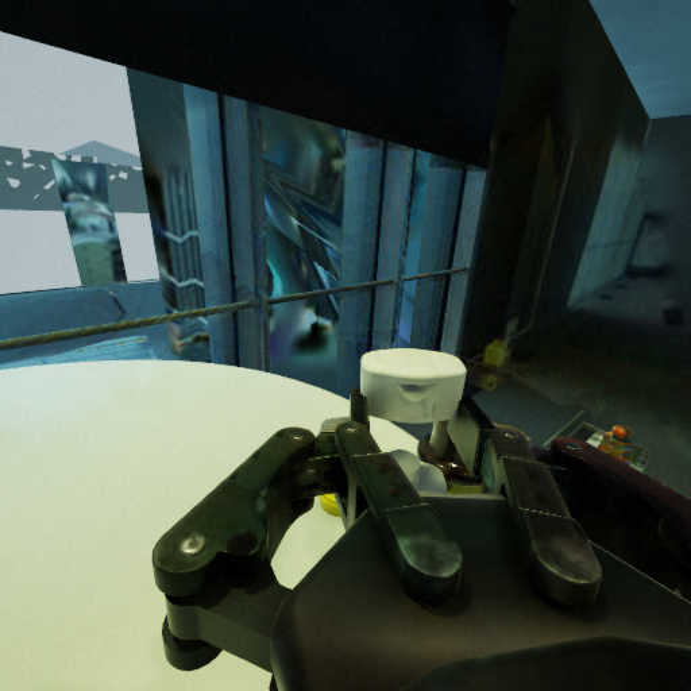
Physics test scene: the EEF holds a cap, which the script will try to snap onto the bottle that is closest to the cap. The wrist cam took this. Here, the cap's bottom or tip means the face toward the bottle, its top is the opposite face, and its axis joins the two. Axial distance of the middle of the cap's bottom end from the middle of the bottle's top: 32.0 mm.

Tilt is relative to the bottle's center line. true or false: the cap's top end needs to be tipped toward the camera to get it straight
false

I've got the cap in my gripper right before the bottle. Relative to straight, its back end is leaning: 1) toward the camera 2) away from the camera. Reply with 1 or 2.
1

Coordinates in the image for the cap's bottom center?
[408, 404]

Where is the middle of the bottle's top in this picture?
[402, 460]

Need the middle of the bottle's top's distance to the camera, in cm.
18.7 cm

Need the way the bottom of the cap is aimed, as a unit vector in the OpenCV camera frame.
[-0.02, 0.92, 0.38]

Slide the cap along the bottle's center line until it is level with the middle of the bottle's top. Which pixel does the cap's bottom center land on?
[402, 459]

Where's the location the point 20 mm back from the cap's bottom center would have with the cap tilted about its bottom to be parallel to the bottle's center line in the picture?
[411, 366]
